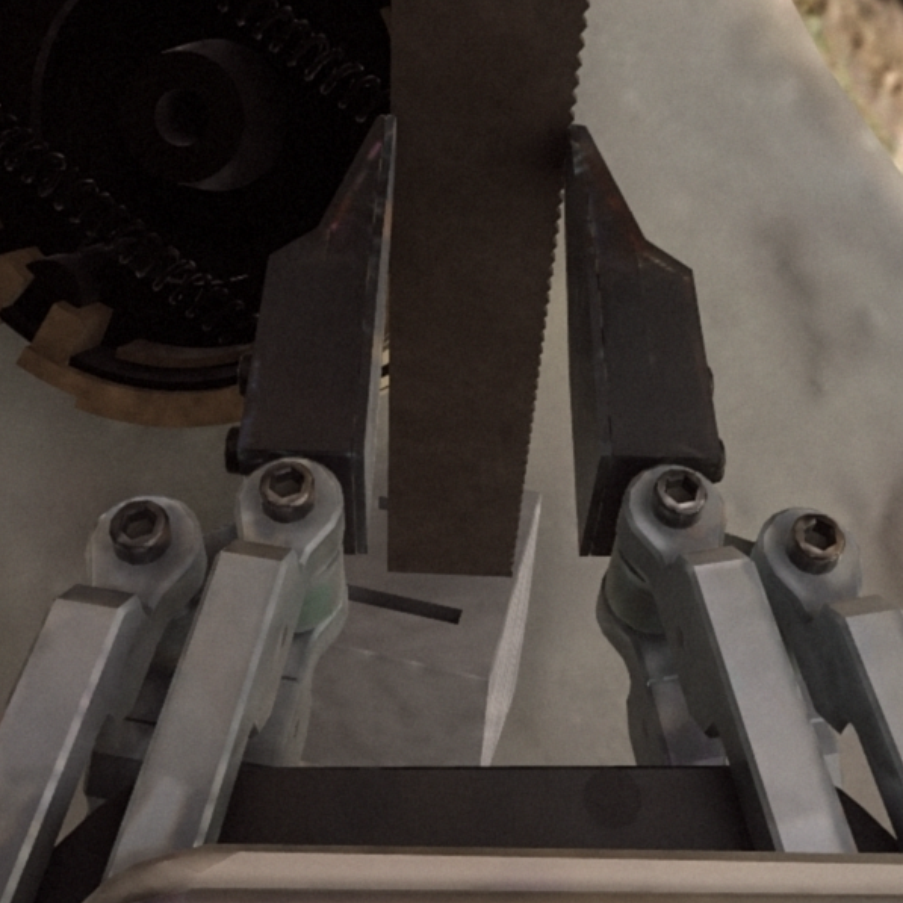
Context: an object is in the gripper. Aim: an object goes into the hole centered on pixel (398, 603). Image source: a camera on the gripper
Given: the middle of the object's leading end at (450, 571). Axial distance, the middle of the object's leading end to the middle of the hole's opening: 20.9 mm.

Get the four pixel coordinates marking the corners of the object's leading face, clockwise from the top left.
(387, 565), (512, 570), (512, 577), (387, 572)
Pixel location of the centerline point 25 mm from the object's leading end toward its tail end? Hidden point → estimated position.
(455, 498)
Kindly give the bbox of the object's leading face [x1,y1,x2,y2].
[387, 565, 512, 577]
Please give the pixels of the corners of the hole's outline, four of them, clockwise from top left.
(340, 582), (462, 609), (457, 624), (334, 597)
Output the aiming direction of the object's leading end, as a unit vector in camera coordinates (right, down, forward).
[-0.09, 0.73, 0.68]
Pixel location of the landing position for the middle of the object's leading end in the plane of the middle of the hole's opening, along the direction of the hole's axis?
(445, 640)
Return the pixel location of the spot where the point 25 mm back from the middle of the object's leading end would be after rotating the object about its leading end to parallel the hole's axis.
(456, 479)
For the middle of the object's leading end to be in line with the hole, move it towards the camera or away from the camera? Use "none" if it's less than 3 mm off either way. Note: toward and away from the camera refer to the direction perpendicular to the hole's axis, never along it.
Away
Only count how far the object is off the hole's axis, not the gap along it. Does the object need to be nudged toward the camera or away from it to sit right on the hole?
Away from it
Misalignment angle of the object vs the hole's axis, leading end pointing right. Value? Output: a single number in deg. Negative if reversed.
0
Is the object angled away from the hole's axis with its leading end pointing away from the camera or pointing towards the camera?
Away
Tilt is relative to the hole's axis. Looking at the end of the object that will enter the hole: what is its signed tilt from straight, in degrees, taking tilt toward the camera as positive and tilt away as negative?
-10°
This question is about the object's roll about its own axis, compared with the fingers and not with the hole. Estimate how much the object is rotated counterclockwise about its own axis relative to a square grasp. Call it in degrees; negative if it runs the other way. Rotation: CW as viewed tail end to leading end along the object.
-1
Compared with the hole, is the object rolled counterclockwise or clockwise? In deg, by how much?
13 degrees counterclockwise
